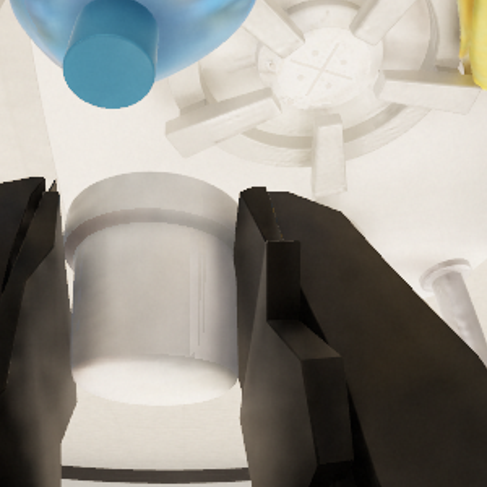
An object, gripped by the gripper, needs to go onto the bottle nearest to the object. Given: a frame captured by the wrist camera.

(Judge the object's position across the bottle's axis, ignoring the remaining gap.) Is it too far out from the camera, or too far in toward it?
Too far out from the camera, 7.4 mm.
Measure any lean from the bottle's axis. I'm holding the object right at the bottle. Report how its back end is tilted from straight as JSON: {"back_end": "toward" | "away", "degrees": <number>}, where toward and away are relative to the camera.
{"back_end": "away", "degrees": 1.6}
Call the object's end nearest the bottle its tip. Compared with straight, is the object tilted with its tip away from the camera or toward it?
It's tilted with its tip toward the camera.
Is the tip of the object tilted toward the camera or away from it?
toward
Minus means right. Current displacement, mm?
-9.6 mm
